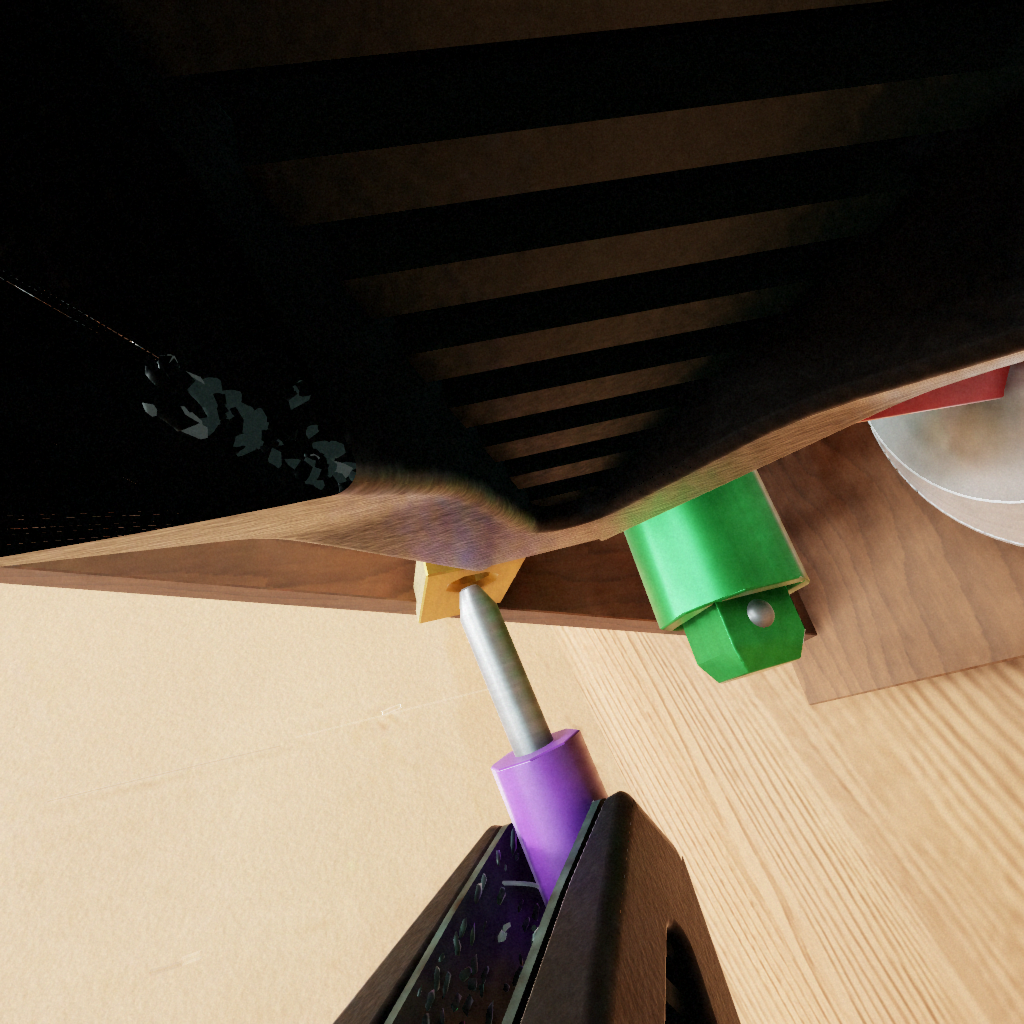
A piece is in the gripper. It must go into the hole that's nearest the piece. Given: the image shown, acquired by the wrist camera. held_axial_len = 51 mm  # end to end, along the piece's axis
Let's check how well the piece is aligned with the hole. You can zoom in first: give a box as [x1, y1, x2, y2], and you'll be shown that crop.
[340, 500, 640, 800]
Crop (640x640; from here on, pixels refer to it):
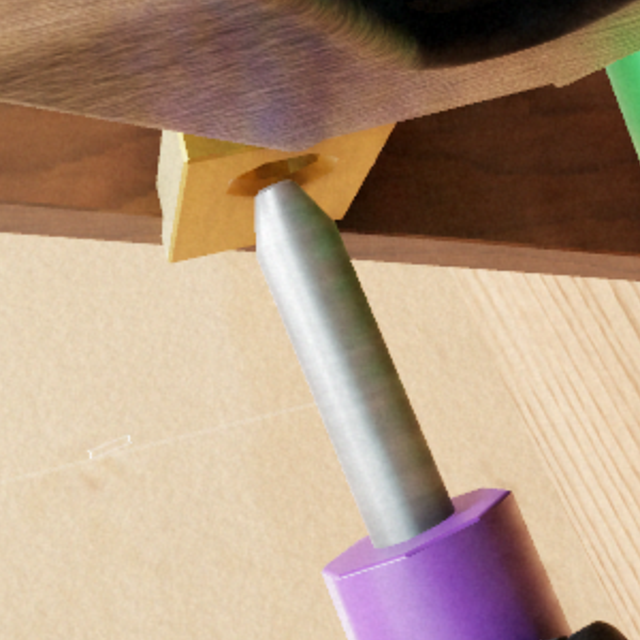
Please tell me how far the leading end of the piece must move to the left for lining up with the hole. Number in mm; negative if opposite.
-1
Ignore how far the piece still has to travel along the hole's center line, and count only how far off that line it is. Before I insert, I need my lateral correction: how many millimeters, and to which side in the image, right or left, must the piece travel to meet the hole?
1 mm, right
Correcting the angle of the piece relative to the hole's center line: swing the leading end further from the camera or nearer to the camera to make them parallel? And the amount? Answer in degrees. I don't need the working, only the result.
further, 10°
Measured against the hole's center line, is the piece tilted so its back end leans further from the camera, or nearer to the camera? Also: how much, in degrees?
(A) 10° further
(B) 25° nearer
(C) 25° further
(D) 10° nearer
A
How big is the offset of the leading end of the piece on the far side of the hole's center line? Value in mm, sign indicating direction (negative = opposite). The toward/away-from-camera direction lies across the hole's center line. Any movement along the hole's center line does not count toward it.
-7
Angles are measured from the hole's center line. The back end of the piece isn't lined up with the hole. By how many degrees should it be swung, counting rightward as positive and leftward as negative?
-8°
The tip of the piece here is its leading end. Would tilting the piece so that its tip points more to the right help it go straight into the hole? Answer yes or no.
yes
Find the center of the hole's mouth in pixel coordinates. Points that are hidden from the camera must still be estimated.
(282, 175)
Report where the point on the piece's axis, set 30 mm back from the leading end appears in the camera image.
(444, 601)
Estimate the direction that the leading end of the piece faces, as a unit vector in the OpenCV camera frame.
[-0.39, -0.90, 0.18]
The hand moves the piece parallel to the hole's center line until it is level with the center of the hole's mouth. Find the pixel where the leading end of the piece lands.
(264, 151)
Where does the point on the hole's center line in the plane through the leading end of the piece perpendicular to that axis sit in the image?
(290, 207)
